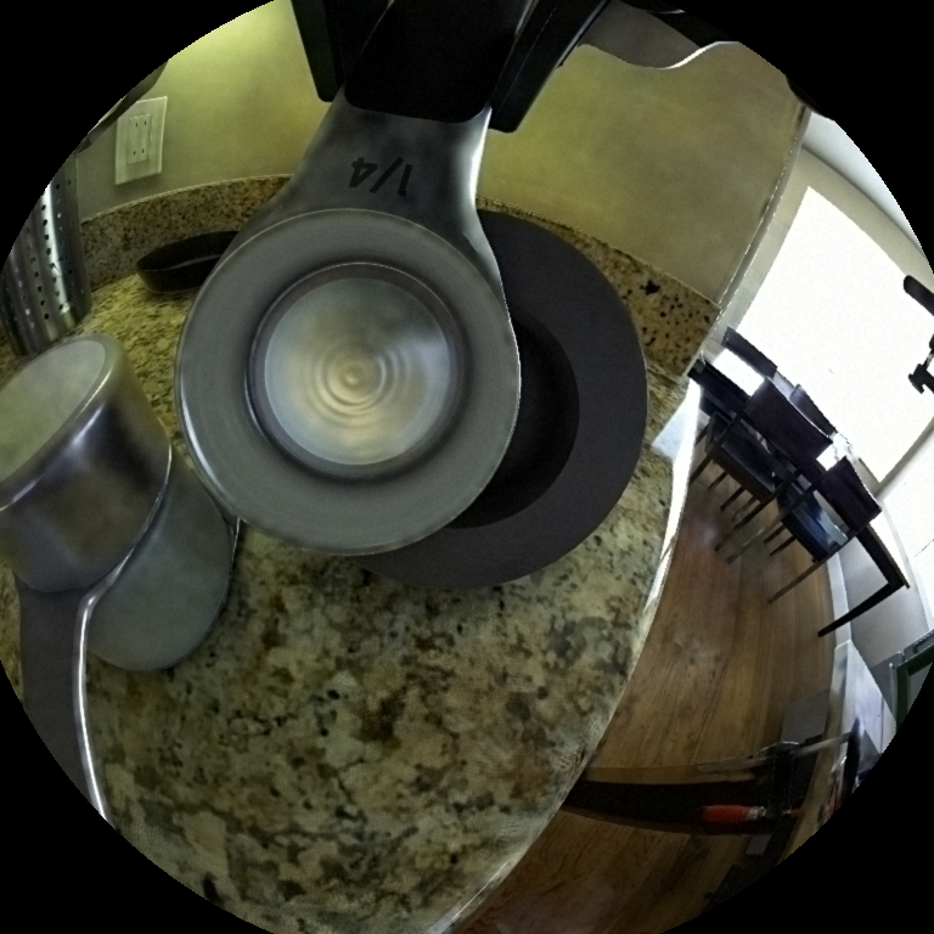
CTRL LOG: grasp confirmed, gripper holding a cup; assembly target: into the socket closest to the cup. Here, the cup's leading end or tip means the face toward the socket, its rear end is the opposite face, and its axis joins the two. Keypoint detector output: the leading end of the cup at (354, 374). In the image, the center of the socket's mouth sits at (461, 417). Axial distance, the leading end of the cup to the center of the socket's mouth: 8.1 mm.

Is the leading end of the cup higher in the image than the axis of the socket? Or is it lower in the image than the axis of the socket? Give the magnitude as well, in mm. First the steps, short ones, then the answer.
Leading end at (354, 374), socket at (461, 417)
Gap along the axis ≈ 8.1 mm
Pushed straight in, it lands at (362, 371)
Its miss has a component of 49.8 px up in the image
Scale that way ≈ 4.02 px/mm
Offset = 49.8 / 4.02 = 12.4 mm
=> higher, 12.4 mm

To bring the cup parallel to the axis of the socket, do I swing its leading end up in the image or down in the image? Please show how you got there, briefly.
Leading end at (354, 374)
20 mm back along its center line: (337, 390)
If it were straight, that would be at (326, 383)
The difference has a component of 7.8 px down in the image
At about 5.89 px/mm, that's 7.8 / 5.89 = 1.3 mm
Its rear end leans asin(1.3 / 20) = 4° that way, so its leading end points up in the image
=> down

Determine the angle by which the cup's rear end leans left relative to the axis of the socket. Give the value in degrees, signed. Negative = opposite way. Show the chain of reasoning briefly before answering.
Leading end at (354, 374)
20 mm back along its center line: (337, 390)
If it were straight, that would be at (326, 383)
The difference has a component of 9.7 px right
At about 5.57 px/mm, that's 9.7 / 5.57 = 1.7 mm
Its rear end leans asin(1.7 / 20) = 5° that way, so its leading end points left
=> -5

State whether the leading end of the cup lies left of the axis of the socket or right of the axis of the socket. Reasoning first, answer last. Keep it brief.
Leading end at (354, 374), socket at (461, 417)
Gap along the axis ≈ 8.1 mm
Pushed straight in, it lands at (362, 371)
Its miss has a component of 98.2 px left
Scale that way ≈ 4.06 px/mm
Offset = 98.2 / 4.06 = 24.2 mm
=> left
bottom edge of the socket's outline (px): (461, 528)
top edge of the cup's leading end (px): (351, 255)
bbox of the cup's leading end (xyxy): [246, 255, 473, 483]
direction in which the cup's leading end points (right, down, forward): [-0.16, -0.39, 0.91]
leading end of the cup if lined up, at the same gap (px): (463, 424)
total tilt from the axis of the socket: 6 degrees
